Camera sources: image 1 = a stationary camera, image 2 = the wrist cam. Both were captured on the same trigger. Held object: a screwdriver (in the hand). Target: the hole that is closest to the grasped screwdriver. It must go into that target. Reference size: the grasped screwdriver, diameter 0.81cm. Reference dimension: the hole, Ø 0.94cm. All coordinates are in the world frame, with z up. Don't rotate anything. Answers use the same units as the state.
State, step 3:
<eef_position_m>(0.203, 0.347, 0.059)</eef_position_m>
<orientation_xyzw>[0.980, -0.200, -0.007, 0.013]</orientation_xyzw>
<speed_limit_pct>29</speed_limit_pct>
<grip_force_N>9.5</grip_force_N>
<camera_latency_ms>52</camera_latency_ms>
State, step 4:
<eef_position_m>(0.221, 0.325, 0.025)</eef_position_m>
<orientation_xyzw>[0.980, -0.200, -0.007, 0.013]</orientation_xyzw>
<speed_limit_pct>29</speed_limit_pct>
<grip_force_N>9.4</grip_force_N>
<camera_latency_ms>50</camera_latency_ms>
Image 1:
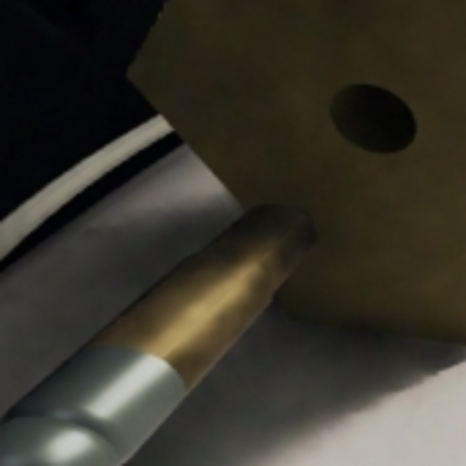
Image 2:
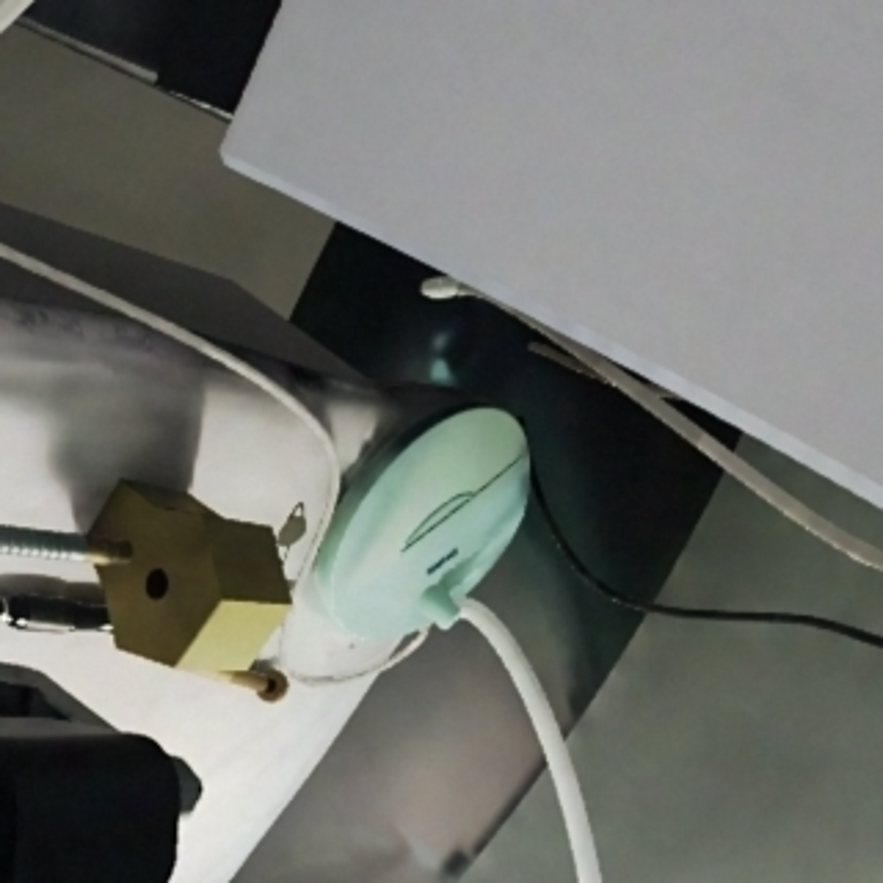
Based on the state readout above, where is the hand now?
(0.221, 0.325, 0.025)
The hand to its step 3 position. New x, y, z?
(0.203, 0.347, 0.059)
